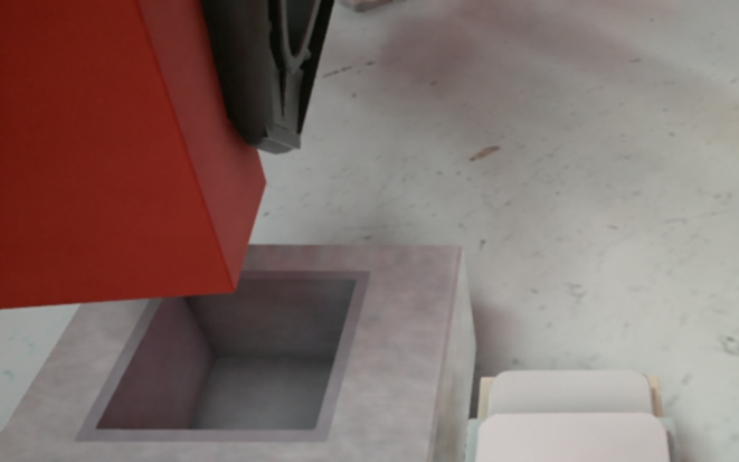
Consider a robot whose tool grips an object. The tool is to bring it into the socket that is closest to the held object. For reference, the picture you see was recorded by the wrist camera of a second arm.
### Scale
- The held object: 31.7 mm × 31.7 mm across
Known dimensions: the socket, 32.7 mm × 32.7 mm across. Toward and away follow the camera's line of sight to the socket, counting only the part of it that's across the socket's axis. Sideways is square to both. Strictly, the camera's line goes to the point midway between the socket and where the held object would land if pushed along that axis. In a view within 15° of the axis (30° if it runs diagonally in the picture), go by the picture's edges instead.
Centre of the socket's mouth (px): (237, 347)
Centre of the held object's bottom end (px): (140, 238)
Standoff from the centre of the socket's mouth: 19 mm
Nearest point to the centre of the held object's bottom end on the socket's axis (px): (192, 260)
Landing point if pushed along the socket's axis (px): (190, 326)
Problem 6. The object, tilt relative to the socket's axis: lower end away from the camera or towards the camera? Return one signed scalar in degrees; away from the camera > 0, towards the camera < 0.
-6
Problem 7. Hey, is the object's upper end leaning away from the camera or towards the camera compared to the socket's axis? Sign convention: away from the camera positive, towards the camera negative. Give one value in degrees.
6
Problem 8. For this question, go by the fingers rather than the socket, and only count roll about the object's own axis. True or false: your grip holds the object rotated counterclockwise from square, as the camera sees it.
True
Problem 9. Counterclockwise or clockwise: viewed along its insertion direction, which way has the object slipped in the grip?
It has slipped counterclockwise in the grip.
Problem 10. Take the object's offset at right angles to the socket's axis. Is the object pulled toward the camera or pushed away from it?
pushed
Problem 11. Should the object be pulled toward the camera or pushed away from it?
pulled
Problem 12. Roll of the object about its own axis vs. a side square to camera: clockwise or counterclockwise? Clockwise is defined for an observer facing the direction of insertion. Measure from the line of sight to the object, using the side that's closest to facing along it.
Clockwise
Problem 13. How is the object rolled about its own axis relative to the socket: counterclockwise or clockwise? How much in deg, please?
Counterclockwise, 10°
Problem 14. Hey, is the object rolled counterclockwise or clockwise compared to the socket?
Counterclockwise
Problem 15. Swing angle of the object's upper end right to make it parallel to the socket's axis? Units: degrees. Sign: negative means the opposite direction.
-6
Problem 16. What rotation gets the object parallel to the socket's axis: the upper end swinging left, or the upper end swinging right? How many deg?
Left, 6°
